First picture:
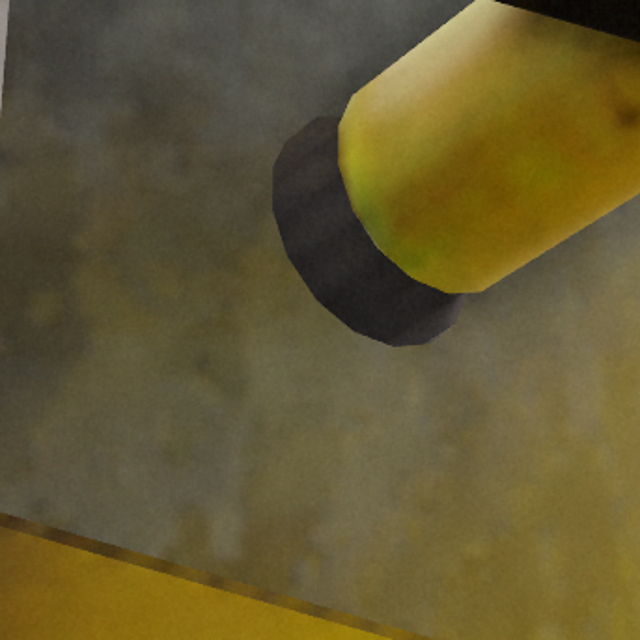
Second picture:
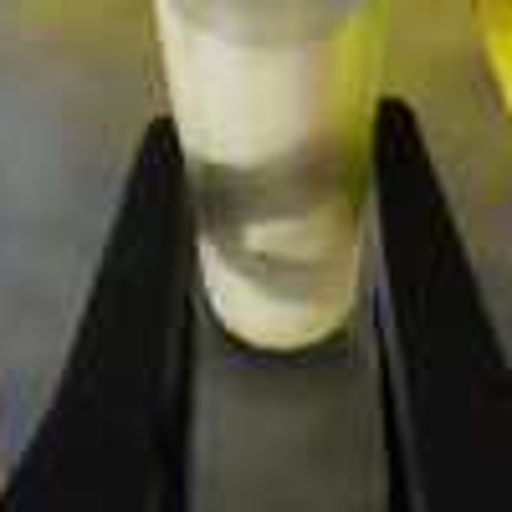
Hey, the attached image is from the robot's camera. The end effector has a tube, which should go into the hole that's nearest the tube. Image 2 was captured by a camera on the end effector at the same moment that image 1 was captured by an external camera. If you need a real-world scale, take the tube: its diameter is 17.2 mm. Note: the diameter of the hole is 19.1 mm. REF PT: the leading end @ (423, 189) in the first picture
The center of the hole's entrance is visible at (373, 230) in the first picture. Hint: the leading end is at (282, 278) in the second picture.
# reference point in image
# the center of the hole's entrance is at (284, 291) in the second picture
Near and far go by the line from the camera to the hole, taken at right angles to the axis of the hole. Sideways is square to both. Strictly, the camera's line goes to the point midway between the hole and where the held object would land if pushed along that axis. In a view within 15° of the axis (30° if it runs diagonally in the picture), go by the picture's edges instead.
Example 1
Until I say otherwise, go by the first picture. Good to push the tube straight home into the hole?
Yes. It's lined up and straight, so guide it straight in.
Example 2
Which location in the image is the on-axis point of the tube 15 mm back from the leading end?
(564, 92)
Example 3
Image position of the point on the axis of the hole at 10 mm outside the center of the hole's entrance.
(458, 171)
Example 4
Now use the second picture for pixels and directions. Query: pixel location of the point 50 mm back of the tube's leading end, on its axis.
(276, 97)
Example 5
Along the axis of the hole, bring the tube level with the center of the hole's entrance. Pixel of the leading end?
(282, 293)
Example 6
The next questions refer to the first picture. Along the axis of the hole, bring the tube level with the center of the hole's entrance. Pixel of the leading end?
(371, 226)
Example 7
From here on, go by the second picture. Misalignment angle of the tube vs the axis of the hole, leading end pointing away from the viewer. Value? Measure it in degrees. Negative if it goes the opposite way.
-1
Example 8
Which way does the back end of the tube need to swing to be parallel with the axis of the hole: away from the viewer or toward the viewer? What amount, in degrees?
Toward, 1 degree
